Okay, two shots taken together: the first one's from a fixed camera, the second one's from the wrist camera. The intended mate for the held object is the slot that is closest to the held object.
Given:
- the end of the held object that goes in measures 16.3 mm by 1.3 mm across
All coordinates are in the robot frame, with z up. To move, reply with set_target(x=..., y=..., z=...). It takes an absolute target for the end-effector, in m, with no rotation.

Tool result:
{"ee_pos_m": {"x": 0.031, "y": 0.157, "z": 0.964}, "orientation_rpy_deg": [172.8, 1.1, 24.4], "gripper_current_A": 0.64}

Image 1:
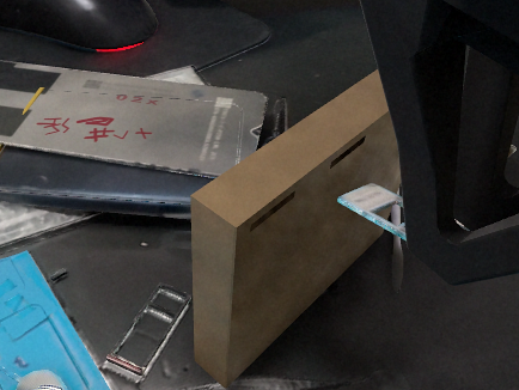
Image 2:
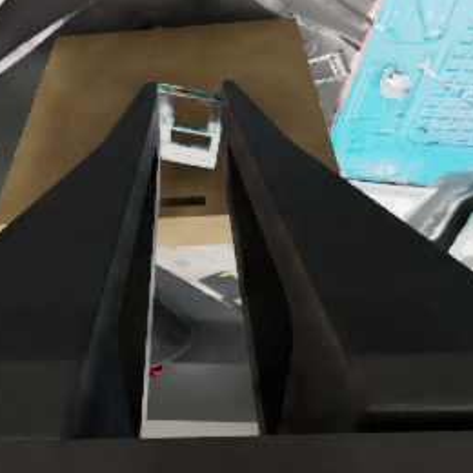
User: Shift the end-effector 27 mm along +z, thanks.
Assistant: set_target(x=0.031, y=0.157, z=0.991)
